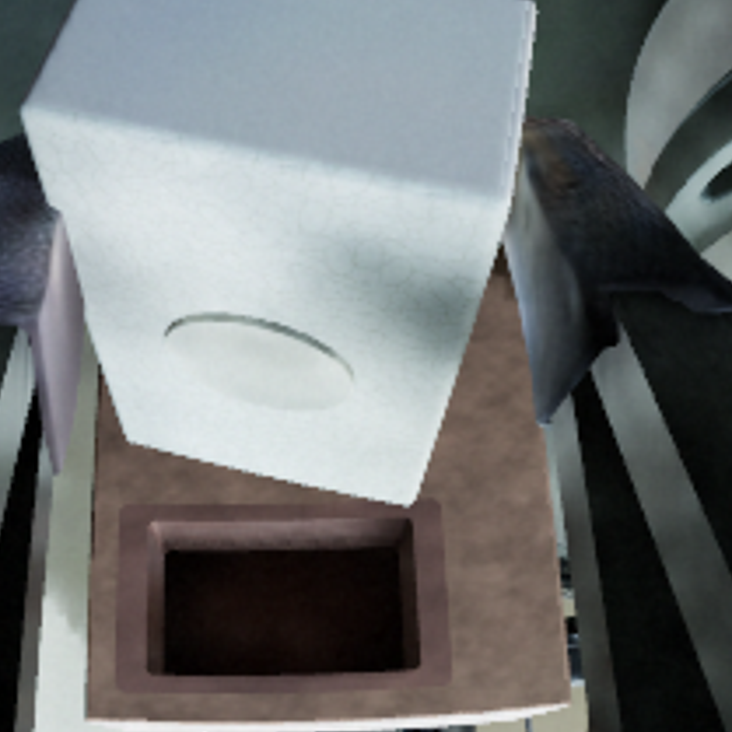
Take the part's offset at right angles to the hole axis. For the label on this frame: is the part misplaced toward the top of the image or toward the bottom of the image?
Top
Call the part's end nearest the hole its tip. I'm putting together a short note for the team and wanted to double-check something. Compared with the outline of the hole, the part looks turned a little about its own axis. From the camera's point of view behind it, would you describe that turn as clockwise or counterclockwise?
Clockwise
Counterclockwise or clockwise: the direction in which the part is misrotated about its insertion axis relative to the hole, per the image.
clockwise
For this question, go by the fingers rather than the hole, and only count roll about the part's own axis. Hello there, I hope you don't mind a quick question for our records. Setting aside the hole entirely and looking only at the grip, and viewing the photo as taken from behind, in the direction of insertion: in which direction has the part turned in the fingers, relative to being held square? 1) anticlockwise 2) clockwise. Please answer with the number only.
2
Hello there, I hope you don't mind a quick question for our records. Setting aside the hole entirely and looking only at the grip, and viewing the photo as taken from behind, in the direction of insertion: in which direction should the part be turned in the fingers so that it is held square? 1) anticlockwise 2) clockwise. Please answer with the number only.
1
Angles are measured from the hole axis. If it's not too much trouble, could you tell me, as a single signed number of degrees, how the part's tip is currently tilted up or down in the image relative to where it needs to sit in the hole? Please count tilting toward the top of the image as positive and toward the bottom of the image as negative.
-4°
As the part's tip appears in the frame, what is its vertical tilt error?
Tip tilted down
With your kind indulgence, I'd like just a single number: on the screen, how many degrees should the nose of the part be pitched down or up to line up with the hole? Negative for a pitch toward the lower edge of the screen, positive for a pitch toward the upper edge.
+4°
